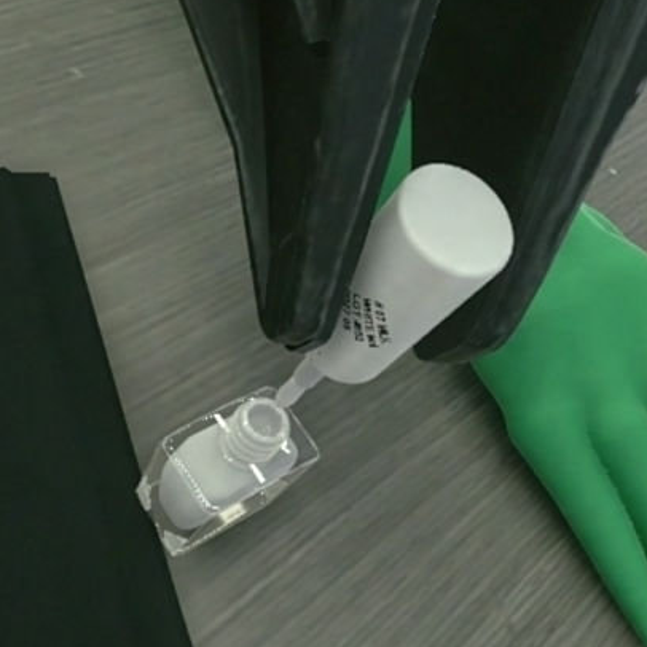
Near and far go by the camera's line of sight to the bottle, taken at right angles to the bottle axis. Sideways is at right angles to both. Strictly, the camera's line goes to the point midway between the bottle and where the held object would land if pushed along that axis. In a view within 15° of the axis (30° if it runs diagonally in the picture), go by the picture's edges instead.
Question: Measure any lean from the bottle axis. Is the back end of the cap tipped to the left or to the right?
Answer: right
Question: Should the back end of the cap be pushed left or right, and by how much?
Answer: Left, 3°
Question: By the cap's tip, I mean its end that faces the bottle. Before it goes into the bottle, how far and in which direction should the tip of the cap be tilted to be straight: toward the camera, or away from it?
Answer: 5° toward the camera
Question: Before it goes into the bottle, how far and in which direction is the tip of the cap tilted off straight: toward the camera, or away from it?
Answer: 5° away from the camera
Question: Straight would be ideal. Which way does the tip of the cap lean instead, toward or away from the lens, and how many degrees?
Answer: Away from the lens, 5°
